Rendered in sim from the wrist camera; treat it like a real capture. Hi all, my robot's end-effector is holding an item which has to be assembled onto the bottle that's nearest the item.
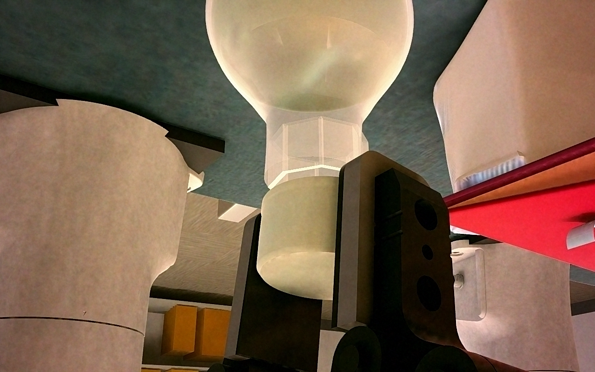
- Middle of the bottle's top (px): (319, 187)
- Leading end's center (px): (327, 210)
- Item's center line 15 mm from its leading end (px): (324, 269)
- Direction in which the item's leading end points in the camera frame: [0.08, -0.86, 0.50]
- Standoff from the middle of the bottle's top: 9.2 mm
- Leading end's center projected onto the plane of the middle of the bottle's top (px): (327, 176)

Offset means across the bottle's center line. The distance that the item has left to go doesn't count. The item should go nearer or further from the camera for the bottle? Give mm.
Further, 6.8 mm.

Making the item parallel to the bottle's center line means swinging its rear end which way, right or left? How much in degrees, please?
Right, 4 deg

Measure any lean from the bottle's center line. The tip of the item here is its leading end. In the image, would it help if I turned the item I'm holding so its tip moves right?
No

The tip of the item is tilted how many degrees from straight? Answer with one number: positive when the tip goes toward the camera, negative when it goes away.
-7°

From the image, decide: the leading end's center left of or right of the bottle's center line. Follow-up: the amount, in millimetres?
Right, 2.0 mm
